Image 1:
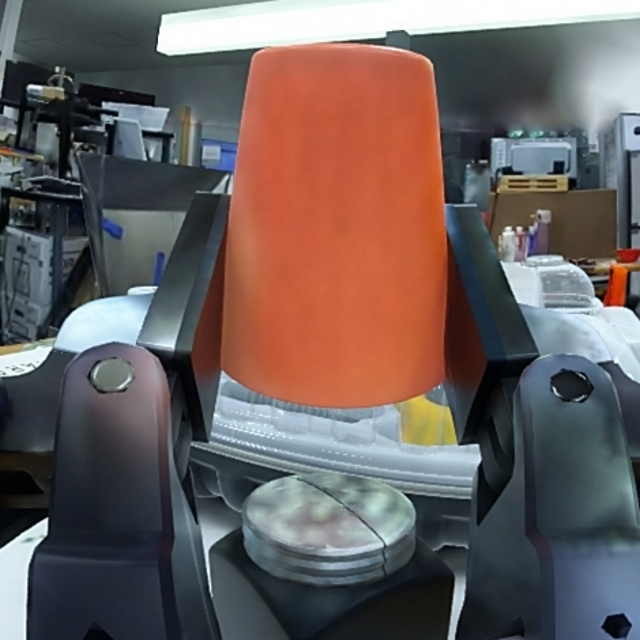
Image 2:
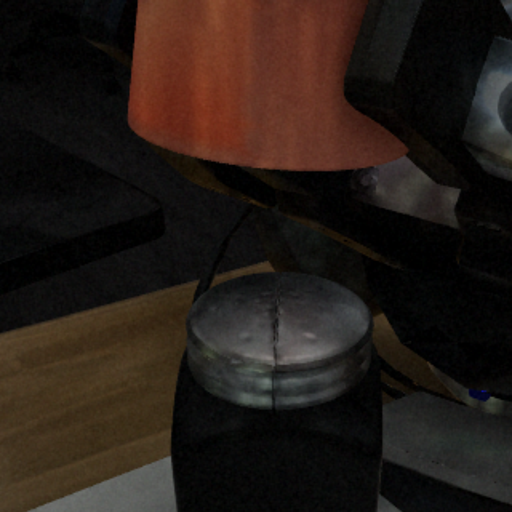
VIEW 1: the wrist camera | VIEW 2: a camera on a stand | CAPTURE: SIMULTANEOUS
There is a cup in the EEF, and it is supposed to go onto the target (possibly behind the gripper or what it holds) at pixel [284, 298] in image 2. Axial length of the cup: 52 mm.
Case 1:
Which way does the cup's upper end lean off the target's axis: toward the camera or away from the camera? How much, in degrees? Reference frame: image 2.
away, 6°
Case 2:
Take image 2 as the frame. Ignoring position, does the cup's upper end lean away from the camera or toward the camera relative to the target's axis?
away
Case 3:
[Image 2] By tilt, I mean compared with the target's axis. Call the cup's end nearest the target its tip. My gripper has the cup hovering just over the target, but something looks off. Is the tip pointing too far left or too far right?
Too far left.
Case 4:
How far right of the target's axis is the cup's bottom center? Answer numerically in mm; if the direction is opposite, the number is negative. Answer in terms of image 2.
-2.3
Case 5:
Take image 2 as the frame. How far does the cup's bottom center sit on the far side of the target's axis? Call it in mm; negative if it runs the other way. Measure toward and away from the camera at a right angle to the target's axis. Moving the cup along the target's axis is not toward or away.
-3.1
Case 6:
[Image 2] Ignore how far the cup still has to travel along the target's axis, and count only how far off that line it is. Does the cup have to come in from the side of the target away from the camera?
No
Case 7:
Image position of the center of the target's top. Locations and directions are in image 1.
[329, 499]
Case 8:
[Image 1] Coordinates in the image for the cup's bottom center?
[332, 357]
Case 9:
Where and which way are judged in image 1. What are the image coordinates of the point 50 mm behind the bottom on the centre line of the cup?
[341, 70]
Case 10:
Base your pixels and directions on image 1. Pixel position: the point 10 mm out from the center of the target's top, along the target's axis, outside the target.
[329, 454]
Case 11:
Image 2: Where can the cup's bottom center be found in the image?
[271, 132]
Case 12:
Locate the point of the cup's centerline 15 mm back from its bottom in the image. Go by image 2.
[280, 15]
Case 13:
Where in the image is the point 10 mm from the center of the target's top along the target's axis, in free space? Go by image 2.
[285, 240]
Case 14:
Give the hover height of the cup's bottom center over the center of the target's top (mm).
27.6 mm
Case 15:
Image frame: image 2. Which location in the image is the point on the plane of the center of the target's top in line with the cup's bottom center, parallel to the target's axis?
[269, 307]
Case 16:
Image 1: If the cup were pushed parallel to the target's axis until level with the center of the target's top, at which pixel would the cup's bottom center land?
[329, 489]
